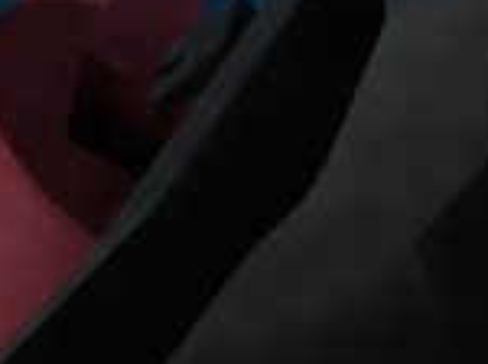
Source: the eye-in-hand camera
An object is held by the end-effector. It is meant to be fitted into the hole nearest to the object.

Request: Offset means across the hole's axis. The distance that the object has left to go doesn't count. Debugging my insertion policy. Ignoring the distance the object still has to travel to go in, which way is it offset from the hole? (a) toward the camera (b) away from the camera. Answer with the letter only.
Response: a
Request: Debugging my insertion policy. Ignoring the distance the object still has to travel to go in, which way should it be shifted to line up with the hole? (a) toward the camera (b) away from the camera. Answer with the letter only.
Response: b
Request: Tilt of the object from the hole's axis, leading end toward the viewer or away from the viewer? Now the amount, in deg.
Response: 1° away
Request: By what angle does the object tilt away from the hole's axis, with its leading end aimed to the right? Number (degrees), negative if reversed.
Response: -9
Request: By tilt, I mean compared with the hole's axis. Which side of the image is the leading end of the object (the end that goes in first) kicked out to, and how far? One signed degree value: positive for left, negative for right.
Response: 9°
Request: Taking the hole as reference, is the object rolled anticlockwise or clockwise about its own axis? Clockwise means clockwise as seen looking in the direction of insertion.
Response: clockwise
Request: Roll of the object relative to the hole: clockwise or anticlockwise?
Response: clockwise
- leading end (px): (204, 125)
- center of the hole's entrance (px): (148, 134)
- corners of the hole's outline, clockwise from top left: (82, 50), (221, 130), (218, 222), (65, 138)
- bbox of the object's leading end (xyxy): [142, 51, 261, 204]
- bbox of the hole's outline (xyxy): [65, 50, 221, 222]
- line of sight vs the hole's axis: 60°
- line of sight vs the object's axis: 61°
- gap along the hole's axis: 5.2 mm
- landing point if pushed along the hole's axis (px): (163, 173)
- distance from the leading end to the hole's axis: 4.1 mm
